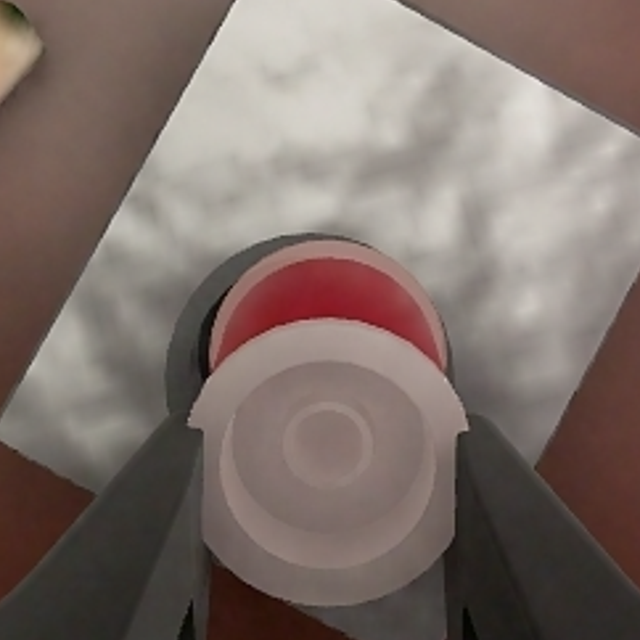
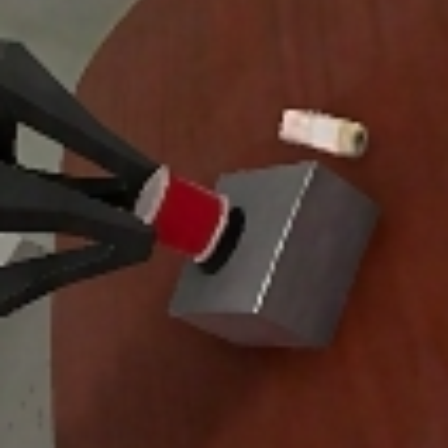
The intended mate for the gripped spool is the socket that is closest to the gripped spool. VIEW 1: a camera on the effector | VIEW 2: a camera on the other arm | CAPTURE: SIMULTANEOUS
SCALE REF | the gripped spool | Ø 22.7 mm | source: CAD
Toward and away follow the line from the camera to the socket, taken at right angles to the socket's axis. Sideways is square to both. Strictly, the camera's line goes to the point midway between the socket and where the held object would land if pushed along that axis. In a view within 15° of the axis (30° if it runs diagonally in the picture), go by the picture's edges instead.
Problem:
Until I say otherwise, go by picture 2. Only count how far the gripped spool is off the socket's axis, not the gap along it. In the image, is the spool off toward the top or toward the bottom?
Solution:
Top
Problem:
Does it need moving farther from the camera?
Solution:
Yes.
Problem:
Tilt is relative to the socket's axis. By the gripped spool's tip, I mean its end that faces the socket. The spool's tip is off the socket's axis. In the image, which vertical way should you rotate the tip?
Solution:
Down
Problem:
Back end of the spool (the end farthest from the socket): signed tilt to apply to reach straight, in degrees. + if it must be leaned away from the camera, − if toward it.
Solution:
-7°
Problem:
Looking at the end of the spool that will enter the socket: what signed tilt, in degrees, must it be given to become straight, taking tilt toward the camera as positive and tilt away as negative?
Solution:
-7°
